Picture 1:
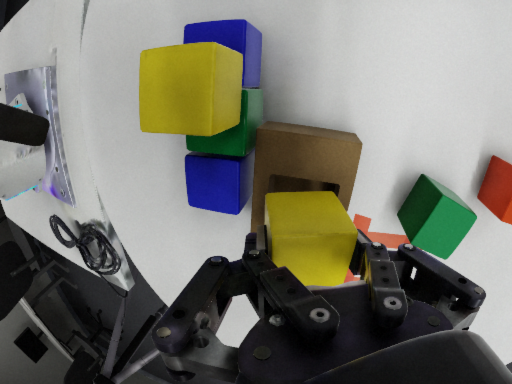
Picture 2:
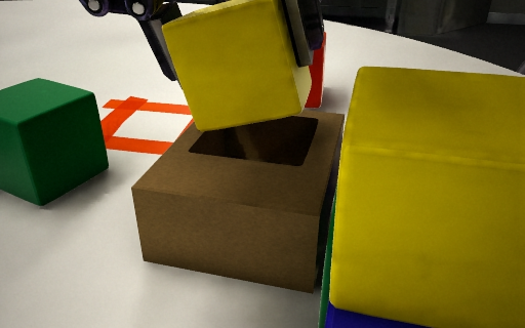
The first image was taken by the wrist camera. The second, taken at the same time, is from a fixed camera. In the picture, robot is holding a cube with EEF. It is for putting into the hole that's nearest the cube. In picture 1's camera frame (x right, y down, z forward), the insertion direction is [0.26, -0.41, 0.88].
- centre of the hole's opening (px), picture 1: (299, 209)
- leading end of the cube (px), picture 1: (297, 219)
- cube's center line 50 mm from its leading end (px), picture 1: (310, 267)
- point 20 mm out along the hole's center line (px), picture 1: (297, 222)
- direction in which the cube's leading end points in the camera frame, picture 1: [-0.01, -0.47, 0.88]
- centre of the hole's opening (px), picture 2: (258, 134)
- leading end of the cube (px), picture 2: (259, 107)
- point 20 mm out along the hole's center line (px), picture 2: (258, 97)
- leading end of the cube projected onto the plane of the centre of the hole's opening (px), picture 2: (259, 133)
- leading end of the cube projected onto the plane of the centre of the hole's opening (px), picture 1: (299, 210)
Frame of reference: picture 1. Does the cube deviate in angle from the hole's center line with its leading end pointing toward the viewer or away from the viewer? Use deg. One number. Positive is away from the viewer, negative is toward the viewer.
-2
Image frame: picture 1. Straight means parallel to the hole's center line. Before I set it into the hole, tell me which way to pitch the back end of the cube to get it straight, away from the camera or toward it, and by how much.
Toward the camera by 2°
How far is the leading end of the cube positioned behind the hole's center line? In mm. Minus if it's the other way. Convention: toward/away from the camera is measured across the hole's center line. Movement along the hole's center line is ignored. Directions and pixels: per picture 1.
0.8
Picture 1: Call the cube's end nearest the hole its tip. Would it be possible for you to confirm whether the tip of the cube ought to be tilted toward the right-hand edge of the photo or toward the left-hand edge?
It ought to be tilted toward the right-hand edge.
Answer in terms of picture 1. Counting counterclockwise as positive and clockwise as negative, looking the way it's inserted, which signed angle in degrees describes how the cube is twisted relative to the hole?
4°
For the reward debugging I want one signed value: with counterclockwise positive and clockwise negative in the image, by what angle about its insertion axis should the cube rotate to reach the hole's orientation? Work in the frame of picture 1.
-4°
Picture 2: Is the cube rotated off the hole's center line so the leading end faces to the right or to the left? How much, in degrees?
right, 14 degrees
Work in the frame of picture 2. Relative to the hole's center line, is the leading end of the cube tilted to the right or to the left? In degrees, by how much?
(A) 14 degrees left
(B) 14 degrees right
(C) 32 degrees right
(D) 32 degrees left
B
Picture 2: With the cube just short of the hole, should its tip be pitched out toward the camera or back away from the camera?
Back away from the camera
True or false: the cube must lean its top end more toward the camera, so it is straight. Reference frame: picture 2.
True
